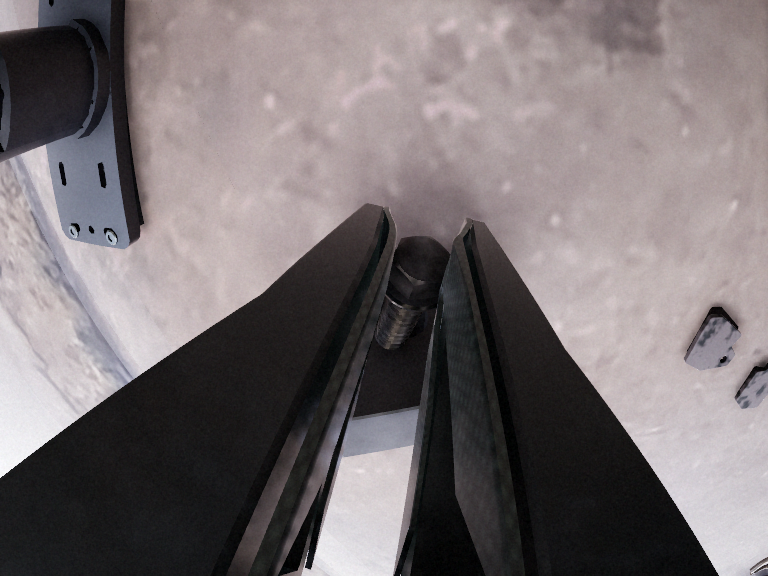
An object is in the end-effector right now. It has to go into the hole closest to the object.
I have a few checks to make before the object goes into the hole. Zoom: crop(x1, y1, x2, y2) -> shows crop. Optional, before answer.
crop(260, 170, 480, 390)
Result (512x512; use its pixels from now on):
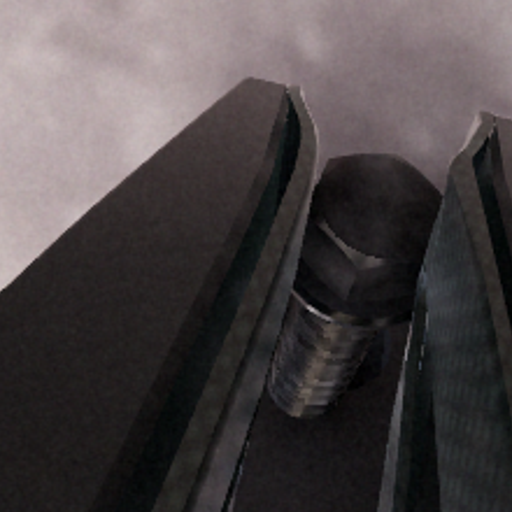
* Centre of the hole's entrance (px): x=330, y=342
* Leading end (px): x=305, y=383
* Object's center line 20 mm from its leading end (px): x=343, y=293
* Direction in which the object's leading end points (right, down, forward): [-0.15, 0.50, 0.85]
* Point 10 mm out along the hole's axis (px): x=332, y=285
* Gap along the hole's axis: 1.7 mm
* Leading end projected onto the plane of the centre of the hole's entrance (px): x=305, y=392
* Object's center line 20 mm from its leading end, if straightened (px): x=304, y=257
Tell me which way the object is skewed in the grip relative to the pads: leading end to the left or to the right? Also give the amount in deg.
Left, 4 deg
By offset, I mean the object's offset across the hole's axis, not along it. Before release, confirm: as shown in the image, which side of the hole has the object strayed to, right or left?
Left
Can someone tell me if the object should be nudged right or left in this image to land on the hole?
It should be nudged right.
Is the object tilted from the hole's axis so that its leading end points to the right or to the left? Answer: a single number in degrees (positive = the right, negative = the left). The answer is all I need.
-10
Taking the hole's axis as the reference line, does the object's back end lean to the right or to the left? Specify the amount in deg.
Right, 10 deg
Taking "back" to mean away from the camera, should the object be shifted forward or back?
back
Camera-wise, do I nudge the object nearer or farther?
farther
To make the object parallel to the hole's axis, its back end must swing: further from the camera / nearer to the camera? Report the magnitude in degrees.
Further, 11 deg
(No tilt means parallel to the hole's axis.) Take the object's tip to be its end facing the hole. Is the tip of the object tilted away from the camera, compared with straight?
Yes
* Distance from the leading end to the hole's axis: 7.4 mm
